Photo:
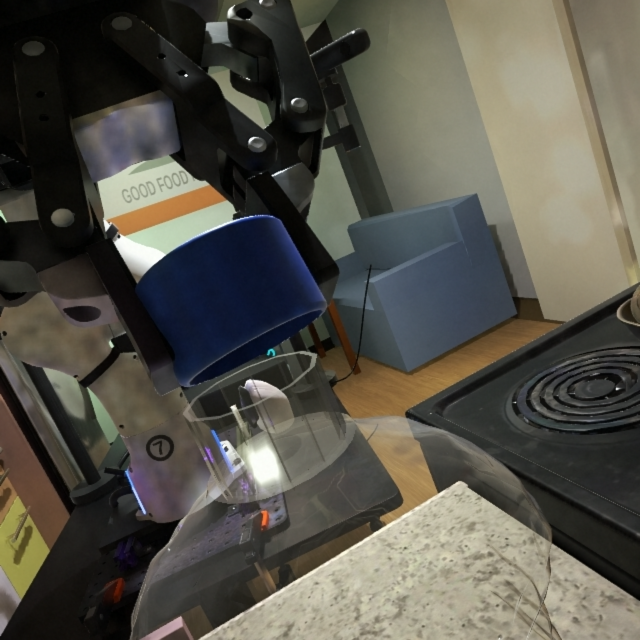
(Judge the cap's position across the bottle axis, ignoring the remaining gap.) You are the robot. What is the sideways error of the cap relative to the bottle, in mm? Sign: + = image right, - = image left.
+5.1 mm
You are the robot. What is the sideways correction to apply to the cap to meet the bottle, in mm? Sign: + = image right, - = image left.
-5.1 mm
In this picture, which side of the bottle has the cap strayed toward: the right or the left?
It has strayed toward the right.
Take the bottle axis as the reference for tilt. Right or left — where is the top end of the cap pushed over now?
It is pushed over to the left.
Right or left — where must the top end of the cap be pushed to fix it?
It must be pushed to the right.
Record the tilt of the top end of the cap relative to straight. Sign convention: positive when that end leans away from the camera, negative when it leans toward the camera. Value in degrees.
19°
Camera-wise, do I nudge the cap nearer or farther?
nearer
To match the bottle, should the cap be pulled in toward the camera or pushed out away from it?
Pulled in
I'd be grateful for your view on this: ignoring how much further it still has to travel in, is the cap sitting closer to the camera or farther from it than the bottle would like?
farther
